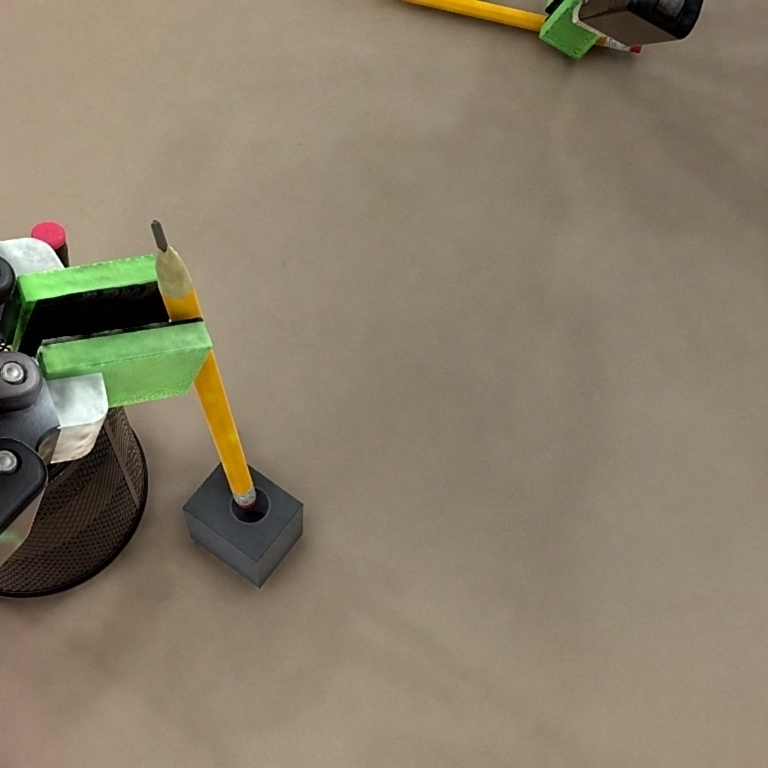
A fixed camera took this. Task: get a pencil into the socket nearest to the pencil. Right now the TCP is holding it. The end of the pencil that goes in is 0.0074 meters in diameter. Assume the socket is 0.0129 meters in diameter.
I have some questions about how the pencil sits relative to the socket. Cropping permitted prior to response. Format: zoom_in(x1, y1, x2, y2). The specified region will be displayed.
zoom_in(210, 450, 310, 550)
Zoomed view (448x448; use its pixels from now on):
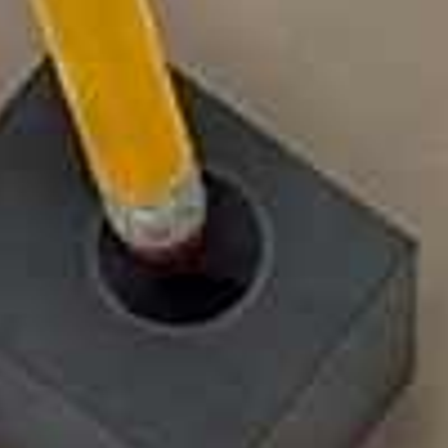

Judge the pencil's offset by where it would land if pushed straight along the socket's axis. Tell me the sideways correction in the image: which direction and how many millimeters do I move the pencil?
Right, 1.1 mm

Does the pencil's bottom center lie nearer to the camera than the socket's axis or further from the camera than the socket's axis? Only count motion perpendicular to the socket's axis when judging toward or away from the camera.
Further

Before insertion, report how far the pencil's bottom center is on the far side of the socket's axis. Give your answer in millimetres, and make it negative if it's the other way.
+1.9

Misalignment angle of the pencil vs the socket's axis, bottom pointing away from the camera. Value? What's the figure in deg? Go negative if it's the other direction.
+1.3

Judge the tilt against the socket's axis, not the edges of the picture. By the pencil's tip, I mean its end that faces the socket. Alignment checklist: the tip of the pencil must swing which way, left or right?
left

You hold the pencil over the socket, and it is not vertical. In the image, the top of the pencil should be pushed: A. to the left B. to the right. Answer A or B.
B
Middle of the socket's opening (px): (180,246)
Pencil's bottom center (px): (161,219)
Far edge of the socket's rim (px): (170,167)
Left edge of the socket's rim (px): (95,257)
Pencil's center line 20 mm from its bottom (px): (135,139)
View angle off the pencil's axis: 17.9°
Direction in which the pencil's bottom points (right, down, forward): [-0.02, 0.39, 0.92]
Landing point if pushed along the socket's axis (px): (162,225)
